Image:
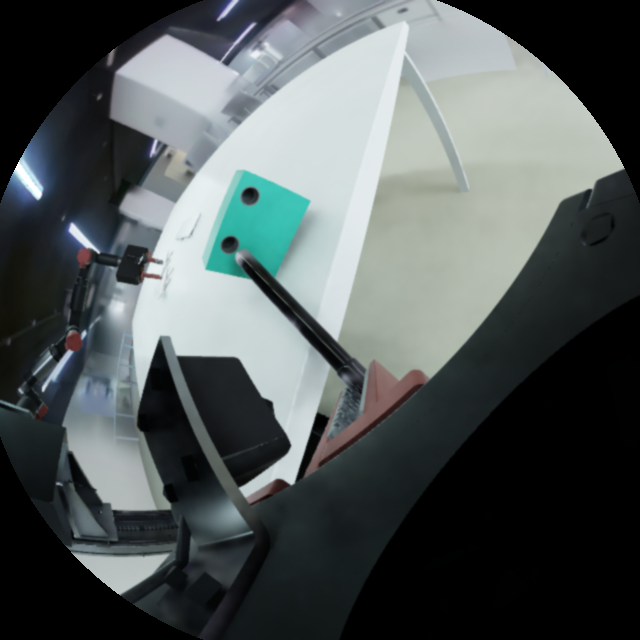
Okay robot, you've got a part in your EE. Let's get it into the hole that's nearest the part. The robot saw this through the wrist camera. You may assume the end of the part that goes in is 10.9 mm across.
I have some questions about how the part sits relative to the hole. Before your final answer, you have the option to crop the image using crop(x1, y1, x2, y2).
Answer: crop(200, 210, 300, 310)
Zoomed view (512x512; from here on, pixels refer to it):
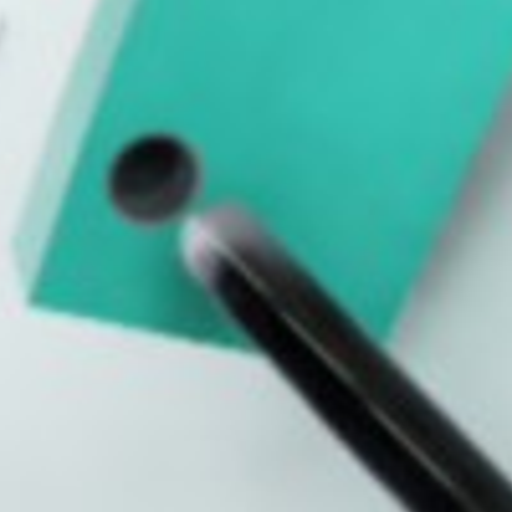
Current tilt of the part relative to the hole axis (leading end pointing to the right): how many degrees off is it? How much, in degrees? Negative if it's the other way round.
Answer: -13
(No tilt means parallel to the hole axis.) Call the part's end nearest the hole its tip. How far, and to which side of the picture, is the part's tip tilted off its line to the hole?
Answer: 13° to the left
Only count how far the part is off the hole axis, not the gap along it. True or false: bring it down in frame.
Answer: False
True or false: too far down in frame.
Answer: True
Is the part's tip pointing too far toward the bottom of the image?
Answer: No
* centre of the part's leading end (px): (207, 228)
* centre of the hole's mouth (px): (153, 178)
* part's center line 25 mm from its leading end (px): (314, 344)
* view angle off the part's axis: 48°
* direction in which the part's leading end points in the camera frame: [-0.67, -0.68, 0.29]
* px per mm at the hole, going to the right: 7.4
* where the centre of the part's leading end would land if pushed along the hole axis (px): (189, 203)
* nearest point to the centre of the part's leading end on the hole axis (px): (170, 202)
